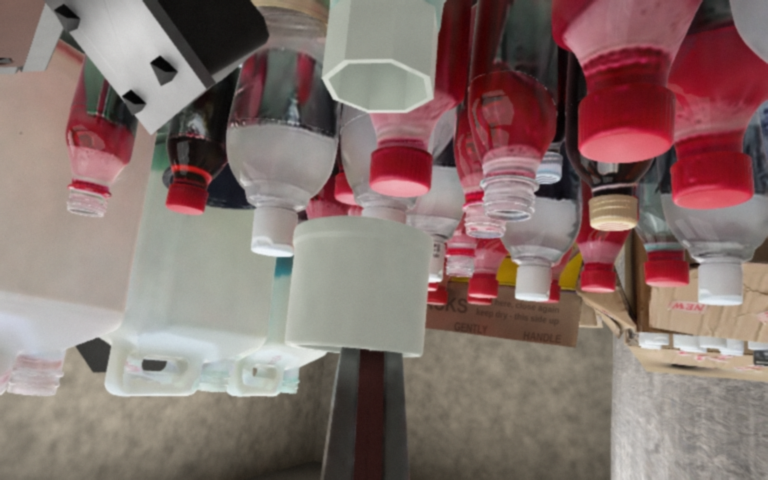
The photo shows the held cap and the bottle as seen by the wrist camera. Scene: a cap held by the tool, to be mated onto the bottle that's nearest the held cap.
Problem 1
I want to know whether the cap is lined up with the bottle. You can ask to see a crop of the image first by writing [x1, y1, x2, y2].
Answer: [200, 10, 600, 410]
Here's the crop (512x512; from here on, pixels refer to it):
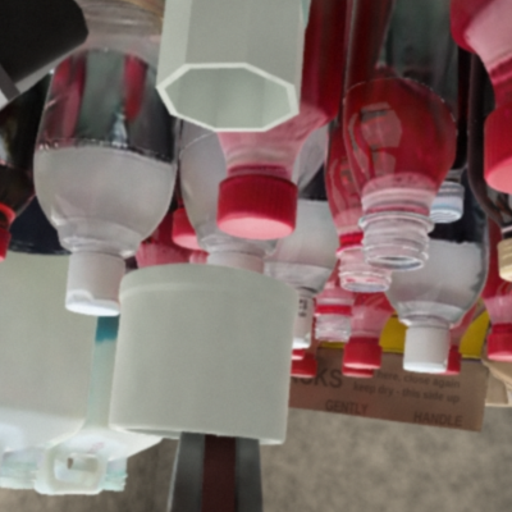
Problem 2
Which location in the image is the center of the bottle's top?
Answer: (228, 100)
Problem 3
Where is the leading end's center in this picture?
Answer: (210, 286)
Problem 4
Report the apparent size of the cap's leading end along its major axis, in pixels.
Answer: 179
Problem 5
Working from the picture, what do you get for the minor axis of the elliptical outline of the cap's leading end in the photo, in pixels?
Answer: 48
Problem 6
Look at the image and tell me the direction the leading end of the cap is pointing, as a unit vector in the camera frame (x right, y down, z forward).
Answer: [0.08, -0.96, 0.26]
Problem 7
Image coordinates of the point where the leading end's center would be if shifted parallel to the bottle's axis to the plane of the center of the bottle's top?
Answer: (227, 117)
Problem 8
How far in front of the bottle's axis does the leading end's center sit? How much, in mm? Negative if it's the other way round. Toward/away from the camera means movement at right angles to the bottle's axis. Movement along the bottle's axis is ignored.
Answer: -6.3
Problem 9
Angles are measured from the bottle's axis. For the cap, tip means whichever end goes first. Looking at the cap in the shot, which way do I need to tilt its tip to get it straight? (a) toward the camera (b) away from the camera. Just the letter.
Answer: a
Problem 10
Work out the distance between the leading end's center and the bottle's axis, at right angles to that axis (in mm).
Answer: 6.3
